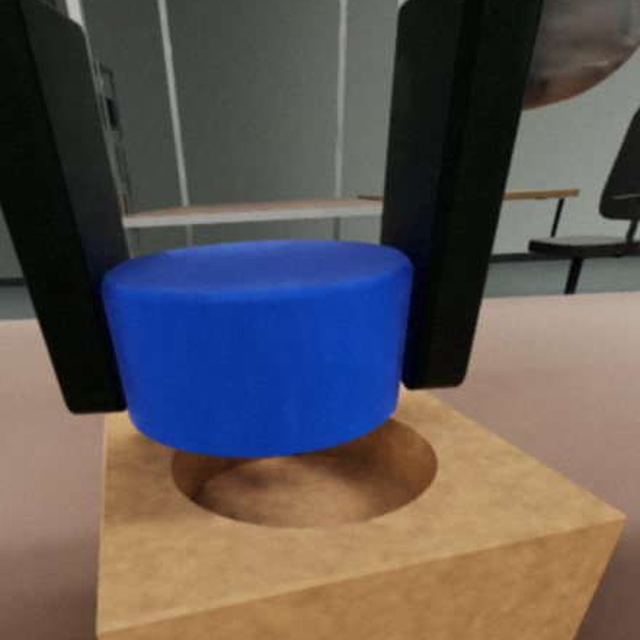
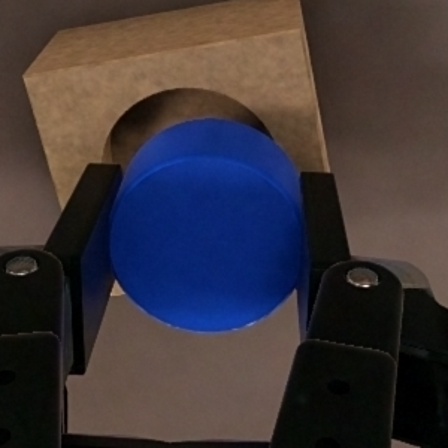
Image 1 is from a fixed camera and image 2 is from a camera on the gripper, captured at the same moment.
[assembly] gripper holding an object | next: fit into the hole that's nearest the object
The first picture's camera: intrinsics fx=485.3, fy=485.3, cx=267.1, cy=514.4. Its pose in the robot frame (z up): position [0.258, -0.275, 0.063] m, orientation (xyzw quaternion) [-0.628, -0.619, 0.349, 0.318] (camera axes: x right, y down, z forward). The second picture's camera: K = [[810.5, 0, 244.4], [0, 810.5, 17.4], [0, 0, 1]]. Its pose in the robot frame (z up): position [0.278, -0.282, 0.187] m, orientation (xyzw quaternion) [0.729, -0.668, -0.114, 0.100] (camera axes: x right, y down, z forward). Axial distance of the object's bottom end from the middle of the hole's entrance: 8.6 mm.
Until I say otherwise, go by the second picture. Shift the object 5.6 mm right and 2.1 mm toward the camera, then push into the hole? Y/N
No. That move goes the wrong way. Swing the object's back end 2° away from the camera, pivoting on its leading end. Shift the object 5.6 mm left and 2.1 mm toward the camera. Then guide it straight in.
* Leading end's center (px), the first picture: x=262, y=392
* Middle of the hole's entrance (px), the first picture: x=301, y=452
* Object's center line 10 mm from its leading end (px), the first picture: x=258, y=319
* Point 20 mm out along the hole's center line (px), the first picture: x=300, y=309
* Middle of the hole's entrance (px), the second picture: x=190, y=171
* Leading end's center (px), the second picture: x=212, y=204
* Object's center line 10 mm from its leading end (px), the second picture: x=208, y=229
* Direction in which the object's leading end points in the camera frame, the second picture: [0.03, -0.26, 0.97]
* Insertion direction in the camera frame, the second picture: [0.03, -0.30, 0.95]
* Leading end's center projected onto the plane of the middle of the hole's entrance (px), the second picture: x=214, y=183
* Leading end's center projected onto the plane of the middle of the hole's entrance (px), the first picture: x=265, y=446
